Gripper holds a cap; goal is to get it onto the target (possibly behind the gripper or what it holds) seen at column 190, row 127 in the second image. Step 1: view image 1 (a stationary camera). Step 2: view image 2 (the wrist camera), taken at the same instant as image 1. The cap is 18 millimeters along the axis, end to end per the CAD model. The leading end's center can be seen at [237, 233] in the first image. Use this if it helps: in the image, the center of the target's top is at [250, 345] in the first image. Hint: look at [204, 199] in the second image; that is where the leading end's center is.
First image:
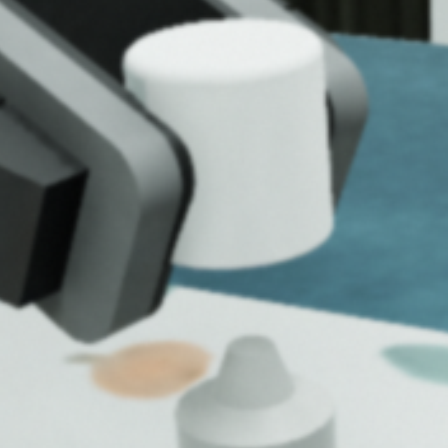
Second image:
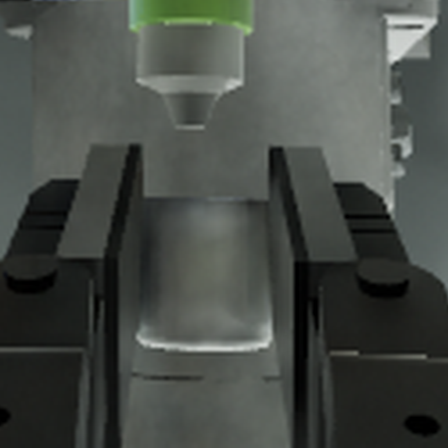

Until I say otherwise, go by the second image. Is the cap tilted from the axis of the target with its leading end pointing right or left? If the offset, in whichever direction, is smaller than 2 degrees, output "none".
none

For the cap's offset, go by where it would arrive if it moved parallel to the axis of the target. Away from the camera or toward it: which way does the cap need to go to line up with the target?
away

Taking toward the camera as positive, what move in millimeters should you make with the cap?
-3 mm
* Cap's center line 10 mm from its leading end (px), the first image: [229, 131]
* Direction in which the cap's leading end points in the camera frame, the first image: [0.06, 0.93, 0.35]
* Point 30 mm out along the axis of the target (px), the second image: [188, 355]
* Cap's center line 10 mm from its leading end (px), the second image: [204, 277]
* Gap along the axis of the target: 10 mm
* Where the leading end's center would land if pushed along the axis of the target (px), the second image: [205, 126]
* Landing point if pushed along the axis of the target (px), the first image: [243, 329]

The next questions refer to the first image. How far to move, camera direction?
4 mm toward the camera.

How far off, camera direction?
4 mm too far from the camera.
